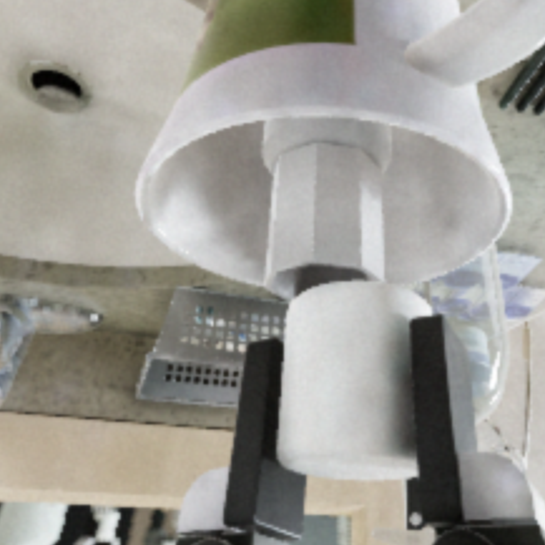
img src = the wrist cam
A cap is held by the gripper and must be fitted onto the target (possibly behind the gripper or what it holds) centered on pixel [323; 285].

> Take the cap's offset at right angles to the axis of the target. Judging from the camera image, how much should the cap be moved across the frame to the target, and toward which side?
8.6 mm toward the left

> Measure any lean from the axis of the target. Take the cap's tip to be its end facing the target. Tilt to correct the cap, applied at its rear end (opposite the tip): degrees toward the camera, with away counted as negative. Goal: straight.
-3°

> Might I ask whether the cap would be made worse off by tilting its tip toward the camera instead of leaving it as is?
No

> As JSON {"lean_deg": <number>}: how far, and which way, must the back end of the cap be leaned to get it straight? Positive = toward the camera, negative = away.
{"lean_deg": -3}

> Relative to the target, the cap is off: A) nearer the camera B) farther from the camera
B

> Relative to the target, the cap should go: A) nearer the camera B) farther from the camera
A
